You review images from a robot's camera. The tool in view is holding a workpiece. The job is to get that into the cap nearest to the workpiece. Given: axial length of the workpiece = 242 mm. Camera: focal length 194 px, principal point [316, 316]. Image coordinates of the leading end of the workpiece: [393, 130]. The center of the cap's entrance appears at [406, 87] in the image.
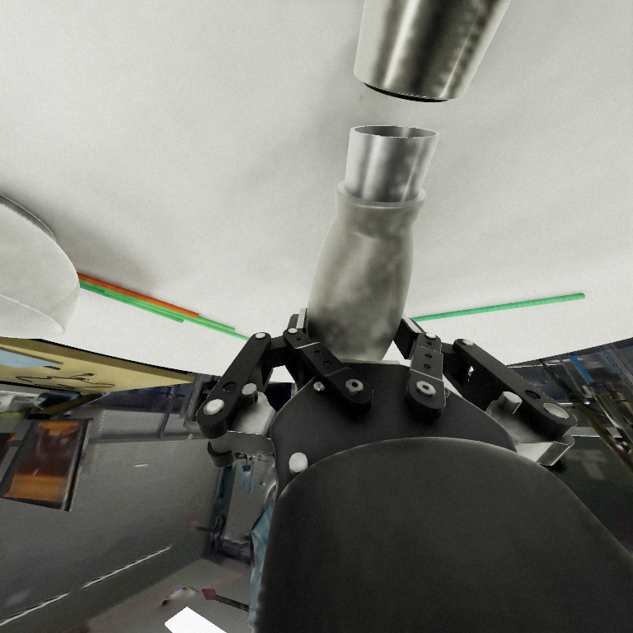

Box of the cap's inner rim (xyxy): [364, 76, 449, 101]

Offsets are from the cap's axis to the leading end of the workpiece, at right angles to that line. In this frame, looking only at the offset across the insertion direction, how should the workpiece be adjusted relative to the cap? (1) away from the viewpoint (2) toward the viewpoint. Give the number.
1

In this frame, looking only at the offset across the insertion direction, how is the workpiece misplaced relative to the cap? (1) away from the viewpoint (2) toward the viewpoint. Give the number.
2
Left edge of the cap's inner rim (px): [364, 79]
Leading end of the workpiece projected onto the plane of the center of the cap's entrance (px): [402, 103]

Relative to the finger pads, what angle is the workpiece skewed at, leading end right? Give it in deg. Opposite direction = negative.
0
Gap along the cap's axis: 7.0 mm

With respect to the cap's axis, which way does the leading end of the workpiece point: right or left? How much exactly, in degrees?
7 degrees left

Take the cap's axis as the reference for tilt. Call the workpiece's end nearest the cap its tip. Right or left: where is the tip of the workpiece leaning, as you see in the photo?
left
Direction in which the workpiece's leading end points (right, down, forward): [0.01, -0.65, -0.76]

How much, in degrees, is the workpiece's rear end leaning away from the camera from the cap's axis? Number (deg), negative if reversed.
-9

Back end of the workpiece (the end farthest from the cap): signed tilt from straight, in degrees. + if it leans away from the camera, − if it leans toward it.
-9°
